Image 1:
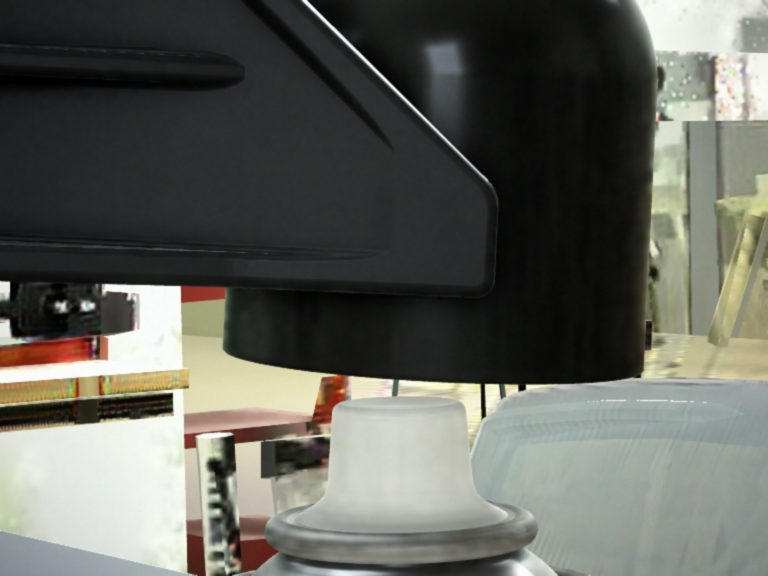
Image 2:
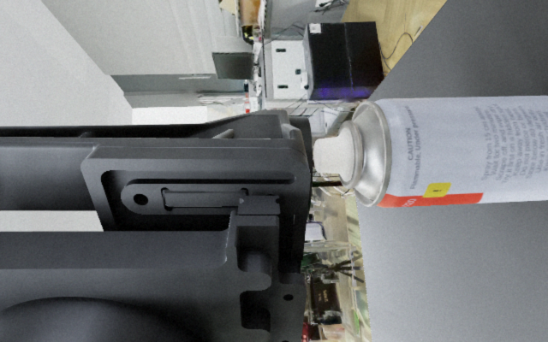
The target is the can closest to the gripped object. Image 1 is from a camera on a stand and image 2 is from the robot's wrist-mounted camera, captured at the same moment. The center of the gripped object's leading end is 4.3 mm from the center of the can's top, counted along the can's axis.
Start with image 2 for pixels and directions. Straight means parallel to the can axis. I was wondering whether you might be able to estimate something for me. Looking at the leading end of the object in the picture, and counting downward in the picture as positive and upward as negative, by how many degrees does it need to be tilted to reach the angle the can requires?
-3°

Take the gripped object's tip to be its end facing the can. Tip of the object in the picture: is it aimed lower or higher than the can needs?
lower

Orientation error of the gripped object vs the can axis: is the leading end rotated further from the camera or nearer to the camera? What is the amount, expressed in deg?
Nearer, 3°

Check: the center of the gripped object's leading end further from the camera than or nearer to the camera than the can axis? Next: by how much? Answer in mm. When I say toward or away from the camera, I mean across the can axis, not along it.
Further, 7.6 mm

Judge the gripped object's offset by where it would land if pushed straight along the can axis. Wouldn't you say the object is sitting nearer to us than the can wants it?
No

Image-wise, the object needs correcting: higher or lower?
Higher

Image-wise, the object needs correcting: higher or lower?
Higher
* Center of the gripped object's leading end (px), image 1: [432, 359]
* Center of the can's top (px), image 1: [397, 401]
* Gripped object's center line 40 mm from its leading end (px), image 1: [449, 36]
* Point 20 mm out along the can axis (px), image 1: [394, 235]
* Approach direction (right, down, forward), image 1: [0.02, 1.00, 0.05]
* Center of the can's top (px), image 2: [316, 156]
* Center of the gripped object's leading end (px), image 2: [305, 169]
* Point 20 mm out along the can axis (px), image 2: [274, 157]
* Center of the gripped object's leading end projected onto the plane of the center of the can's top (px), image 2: [313, 169]
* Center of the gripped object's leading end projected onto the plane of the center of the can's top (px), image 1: [433, 394]
